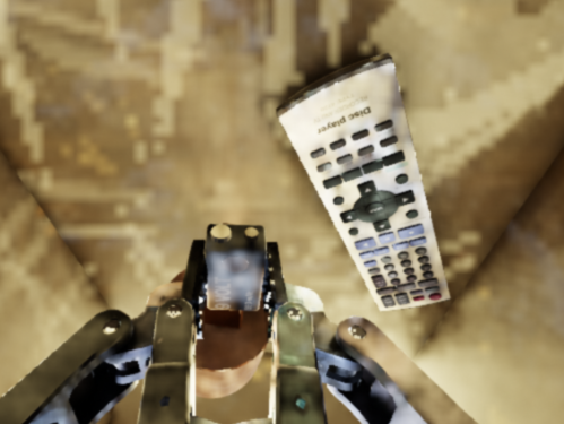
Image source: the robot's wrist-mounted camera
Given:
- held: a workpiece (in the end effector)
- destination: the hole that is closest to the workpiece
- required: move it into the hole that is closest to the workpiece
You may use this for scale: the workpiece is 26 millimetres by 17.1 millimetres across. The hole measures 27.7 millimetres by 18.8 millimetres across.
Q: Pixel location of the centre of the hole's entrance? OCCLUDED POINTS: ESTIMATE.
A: (217, 307)

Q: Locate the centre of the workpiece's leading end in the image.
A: (233, 296)

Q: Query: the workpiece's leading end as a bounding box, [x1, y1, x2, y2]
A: [207, 282, 258, 312]

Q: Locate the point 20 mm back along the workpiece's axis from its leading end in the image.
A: (234, 272)

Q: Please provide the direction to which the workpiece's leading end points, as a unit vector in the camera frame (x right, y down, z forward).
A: [-0.03, 0.78, 0.63]

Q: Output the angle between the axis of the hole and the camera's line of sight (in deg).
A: 28°

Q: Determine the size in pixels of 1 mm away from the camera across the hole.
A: 1.8

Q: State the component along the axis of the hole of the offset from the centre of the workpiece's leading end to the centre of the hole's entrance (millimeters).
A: 8.5 mm

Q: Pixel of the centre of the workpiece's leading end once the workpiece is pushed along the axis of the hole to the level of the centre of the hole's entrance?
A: (231, 304)

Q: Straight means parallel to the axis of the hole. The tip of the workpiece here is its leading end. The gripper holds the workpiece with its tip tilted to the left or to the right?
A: The tip is tilted to the right.

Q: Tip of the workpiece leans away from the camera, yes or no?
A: No

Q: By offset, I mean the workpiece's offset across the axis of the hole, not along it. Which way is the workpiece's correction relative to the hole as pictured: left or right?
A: Left

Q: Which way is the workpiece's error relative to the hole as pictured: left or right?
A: Right

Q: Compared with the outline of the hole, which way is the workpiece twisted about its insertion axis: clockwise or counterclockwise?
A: It's twisted counterclockwise.

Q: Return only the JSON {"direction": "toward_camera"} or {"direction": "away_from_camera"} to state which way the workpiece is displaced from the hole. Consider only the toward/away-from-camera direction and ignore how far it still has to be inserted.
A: {"direction": "away_from_camera"}

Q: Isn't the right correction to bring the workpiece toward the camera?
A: Yes
